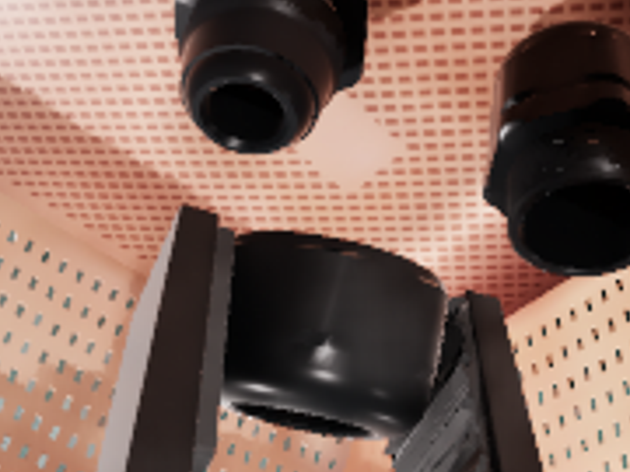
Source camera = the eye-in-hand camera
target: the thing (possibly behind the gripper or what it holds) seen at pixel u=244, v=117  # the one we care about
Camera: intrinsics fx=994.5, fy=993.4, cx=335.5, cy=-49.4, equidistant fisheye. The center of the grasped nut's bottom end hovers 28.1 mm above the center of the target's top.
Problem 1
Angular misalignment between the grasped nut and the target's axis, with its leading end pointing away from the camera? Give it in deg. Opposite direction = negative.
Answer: -21.6
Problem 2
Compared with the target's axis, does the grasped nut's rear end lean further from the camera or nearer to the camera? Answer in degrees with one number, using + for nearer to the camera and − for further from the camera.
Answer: -21.6
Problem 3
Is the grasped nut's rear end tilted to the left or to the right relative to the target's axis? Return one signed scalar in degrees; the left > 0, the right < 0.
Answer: +0.7
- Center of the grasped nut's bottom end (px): (334, 270)
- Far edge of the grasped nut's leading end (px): (322, 296)
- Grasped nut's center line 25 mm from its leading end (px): (303, 413)
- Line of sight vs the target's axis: 45.0 deg
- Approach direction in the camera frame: [0.13, -0.55, 0.83]
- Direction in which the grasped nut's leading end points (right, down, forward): [0.20, -0.81, 0.56]
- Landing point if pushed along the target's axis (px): (353, 154)
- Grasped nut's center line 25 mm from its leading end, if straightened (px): (313, 396)
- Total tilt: 21.6 deg
